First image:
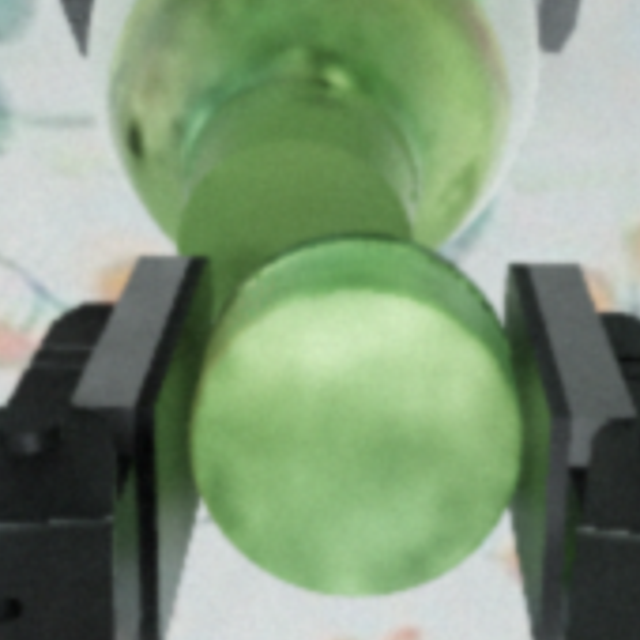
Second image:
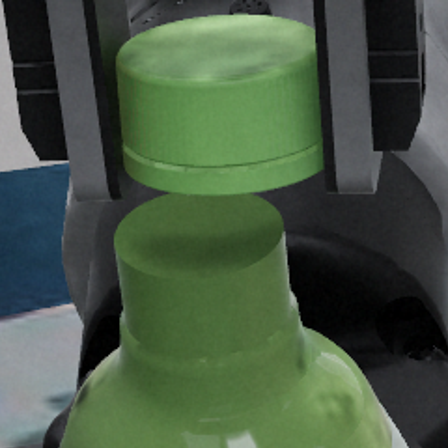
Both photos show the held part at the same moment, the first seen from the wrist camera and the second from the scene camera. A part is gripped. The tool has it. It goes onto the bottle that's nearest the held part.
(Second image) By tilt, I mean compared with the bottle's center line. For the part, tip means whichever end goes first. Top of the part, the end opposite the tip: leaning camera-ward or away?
Away
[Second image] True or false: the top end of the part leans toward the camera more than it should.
False
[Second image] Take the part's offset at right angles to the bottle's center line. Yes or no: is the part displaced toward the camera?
Yes
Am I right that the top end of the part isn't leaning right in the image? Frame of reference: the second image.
No
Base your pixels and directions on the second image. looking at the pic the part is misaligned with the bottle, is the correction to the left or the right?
to the left
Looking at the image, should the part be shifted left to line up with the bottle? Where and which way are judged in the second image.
Yes
